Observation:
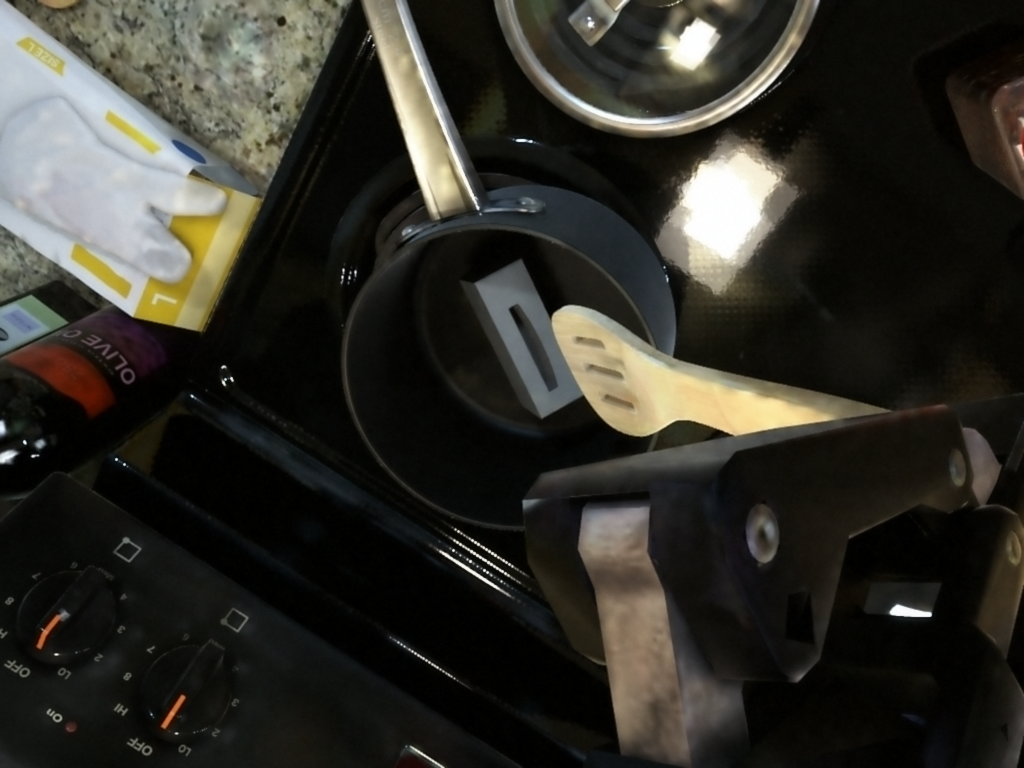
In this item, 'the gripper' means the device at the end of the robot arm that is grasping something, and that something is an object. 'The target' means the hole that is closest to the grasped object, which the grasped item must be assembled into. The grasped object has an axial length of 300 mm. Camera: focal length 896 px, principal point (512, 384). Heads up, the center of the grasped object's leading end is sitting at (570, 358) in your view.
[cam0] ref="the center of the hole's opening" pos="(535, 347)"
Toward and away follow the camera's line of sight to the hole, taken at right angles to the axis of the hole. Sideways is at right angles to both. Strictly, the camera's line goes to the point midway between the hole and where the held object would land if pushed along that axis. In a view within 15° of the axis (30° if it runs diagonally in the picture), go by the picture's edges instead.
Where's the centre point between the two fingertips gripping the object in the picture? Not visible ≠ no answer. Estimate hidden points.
(1017, 474)

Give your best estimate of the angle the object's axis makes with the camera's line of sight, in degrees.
19

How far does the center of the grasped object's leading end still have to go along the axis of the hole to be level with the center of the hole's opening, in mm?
101.6 mm

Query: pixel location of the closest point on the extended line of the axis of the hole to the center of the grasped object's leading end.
(597, 372)

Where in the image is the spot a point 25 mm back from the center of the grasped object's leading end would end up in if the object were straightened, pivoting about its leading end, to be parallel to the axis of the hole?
(589, 366)

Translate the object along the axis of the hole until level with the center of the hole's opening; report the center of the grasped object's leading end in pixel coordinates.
(513, 335)

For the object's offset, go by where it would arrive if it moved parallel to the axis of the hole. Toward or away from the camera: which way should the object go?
Away from the camera

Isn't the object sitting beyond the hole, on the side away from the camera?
No

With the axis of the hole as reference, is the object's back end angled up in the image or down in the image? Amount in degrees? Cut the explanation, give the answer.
1° up

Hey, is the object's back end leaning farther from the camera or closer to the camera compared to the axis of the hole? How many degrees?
1° closer

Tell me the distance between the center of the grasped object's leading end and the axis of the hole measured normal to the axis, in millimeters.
14.7
